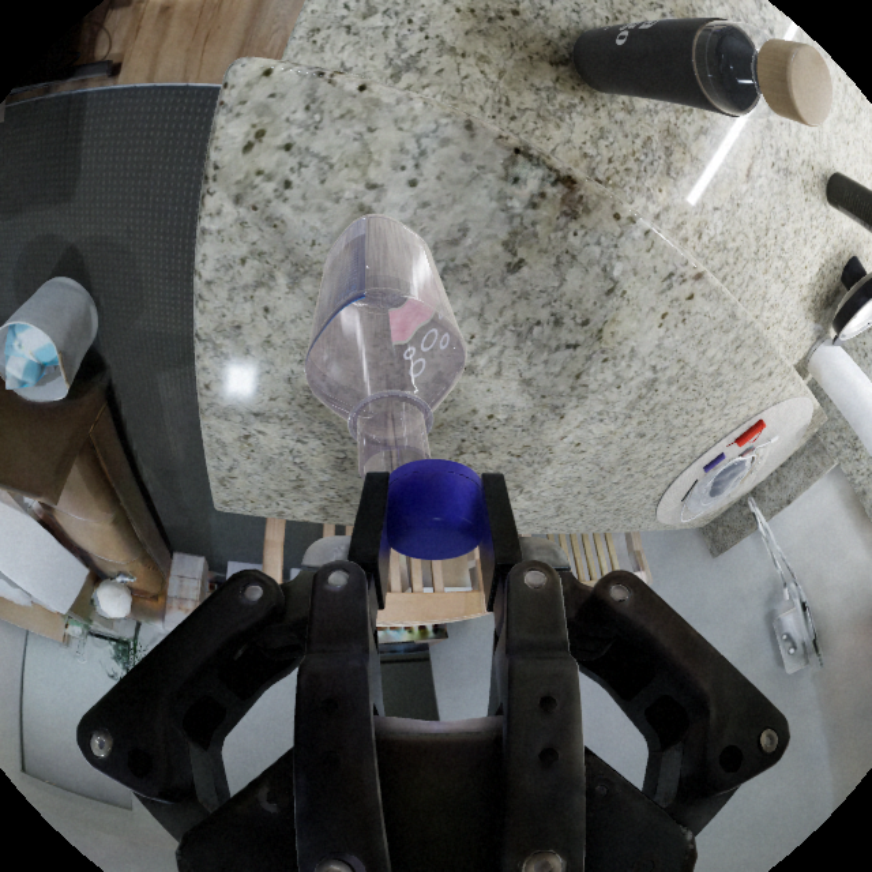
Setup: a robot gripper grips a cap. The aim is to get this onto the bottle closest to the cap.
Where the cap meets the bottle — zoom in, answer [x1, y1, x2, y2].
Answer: [300, 350, 540, 590]
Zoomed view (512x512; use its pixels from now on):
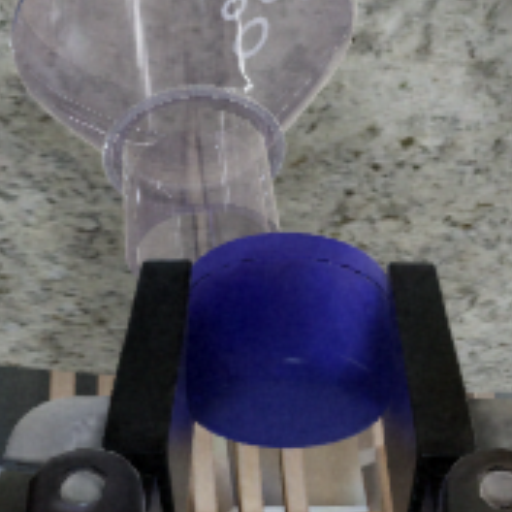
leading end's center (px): [286, 292]
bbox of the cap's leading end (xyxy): [184, 230, 388, 341]
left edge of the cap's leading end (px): [185, 293]
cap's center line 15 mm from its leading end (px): [285, 384]
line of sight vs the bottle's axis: 54°
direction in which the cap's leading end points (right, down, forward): [0.00, -0.76, 0.65]
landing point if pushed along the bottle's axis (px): [274, 225]
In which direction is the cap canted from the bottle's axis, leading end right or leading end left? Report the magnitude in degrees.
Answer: right, 9°
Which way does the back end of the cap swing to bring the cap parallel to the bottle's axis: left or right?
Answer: right
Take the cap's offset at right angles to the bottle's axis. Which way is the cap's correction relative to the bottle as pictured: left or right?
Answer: Left
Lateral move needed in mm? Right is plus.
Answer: -11.6 mm
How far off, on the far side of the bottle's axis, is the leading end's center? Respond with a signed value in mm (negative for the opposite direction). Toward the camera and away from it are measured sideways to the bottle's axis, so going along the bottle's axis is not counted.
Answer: -4.7
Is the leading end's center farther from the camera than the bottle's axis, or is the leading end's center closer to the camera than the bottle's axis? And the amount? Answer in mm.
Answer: closer, 4.7 mm
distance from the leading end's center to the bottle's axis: 12.5 mm
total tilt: 9°
